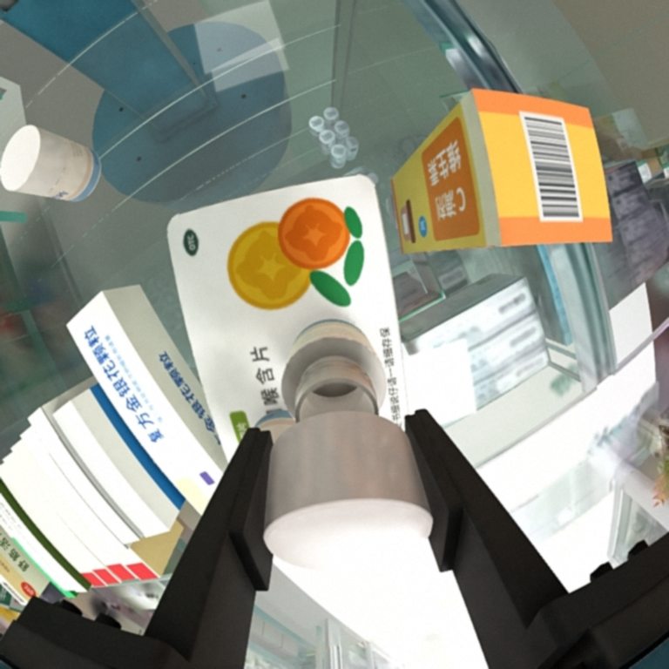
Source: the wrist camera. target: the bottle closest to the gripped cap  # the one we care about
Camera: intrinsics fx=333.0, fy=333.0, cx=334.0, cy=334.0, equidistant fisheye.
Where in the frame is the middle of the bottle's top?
(337, 417)

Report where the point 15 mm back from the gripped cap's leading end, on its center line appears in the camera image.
(345, 505)

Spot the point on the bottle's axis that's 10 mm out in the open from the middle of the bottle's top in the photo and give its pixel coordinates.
(338, 432)

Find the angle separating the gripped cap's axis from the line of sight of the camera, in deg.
51.8

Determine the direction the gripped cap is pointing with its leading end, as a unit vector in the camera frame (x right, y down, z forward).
[-0.06, -0.50, 0.87]

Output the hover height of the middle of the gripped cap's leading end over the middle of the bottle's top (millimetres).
12.5

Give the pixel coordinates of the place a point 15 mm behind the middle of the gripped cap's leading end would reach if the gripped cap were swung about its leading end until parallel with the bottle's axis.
(344, 493)

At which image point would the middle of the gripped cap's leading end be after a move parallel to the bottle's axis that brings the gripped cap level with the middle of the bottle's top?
(339, 439)

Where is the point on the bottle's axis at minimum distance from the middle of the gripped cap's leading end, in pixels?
(339, 437)

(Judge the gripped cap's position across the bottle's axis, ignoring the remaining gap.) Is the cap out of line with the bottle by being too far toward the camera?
No

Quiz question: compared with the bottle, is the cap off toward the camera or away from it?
Away from it

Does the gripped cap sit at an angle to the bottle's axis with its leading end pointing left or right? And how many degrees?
0.3° left

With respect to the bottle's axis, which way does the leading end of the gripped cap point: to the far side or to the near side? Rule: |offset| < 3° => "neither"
near side

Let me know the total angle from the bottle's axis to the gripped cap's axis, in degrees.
17.6
